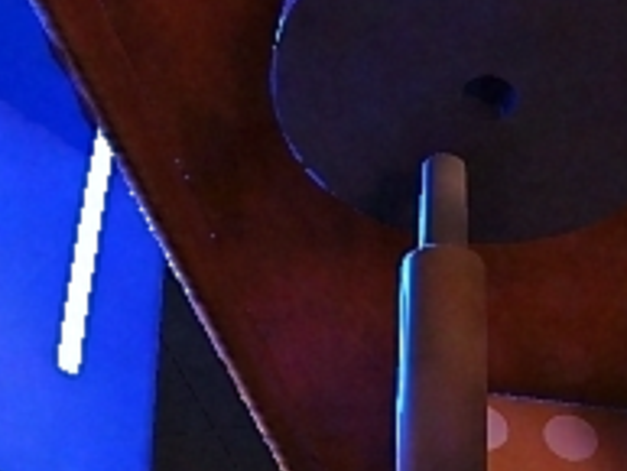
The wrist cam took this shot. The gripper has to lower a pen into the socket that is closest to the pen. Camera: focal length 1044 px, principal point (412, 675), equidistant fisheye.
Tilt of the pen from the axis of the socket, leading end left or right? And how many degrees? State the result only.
0°
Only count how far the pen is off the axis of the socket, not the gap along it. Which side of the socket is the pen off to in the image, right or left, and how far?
Left, 4.9 mm
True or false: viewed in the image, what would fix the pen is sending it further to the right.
True
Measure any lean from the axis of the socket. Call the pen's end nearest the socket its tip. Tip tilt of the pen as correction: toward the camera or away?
As correction, the tip should be tilted 9° away from the camera.
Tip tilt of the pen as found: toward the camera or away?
As found, the tip is tilted 9° toward the camera.
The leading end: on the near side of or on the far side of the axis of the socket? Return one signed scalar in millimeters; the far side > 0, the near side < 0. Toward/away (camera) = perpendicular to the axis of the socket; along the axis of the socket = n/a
4.3
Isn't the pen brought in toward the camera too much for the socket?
No
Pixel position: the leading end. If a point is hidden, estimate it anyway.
(444, 165)
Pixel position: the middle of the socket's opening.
(488, 98)
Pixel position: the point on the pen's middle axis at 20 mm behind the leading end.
(443, 310)
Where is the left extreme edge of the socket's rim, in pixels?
(458, 98)
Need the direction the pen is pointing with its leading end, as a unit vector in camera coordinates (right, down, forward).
[0.02, -0.98, 0.22]
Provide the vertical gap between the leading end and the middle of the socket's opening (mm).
7.3 mm
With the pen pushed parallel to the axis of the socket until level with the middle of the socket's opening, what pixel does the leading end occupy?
(445, 126)
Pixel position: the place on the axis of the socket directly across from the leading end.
(488, 136)
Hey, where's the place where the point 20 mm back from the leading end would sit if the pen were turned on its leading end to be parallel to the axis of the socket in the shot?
(441, 291)
